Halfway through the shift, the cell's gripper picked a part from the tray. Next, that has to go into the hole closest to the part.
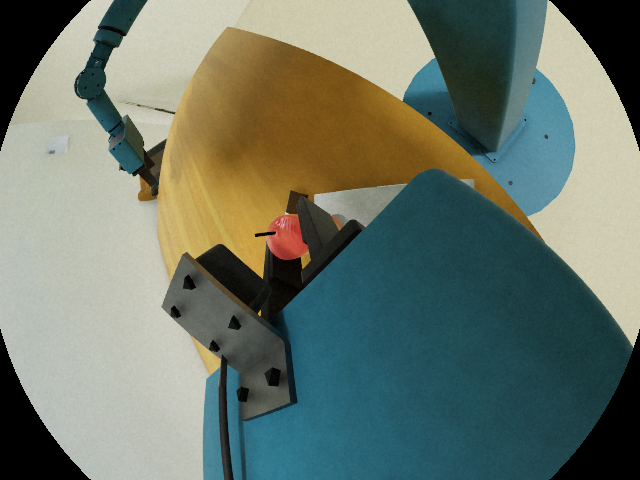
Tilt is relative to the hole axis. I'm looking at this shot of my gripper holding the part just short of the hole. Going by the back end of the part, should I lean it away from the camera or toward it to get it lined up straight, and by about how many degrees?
Away from the camera, 15°

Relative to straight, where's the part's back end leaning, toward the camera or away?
It's leaning toward the camera.

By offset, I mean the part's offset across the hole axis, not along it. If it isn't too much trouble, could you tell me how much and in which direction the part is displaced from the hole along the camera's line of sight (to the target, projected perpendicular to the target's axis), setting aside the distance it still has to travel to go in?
6.2 mm away from the camera

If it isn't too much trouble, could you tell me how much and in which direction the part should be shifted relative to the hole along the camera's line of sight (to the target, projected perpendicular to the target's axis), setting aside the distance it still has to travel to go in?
6.2 mm toward the camera
